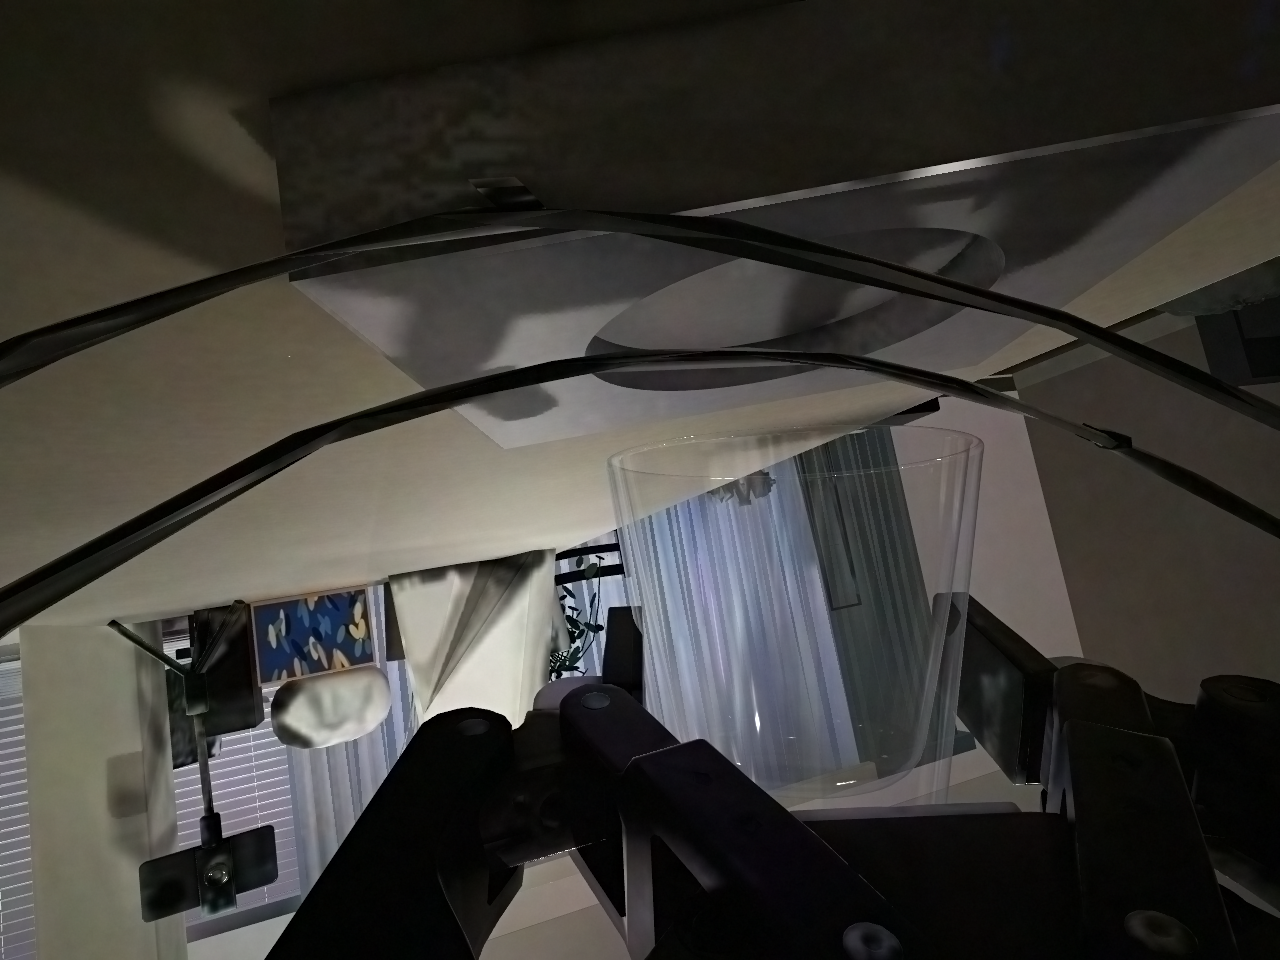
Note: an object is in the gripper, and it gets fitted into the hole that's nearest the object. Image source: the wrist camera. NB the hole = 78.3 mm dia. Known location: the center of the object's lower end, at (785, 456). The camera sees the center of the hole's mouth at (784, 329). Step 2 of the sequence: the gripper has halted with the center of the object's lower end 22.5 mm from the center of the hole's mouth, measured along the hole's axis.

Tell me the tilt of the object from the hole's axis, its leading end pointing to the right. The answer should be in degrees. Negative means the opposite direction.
9

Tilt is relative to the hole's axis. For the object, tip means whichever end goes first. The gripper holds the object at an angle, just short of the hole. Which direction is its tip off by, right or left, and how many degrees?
Right, 9 degrees

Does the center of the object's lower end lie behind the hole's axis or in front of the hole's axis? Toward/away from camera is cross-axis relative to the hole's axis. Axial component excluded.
Behind
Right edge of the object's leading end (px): (979, 445)
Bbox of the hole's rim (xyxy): [584, 227, 1004, 390]
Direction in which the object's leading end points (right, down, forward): [-0.03, -0.99, 0.11]
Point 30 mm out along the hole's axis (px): (816, 480)
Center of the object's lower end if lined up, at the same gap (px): (808, 441)
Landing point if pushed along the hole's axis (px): (764, 355)
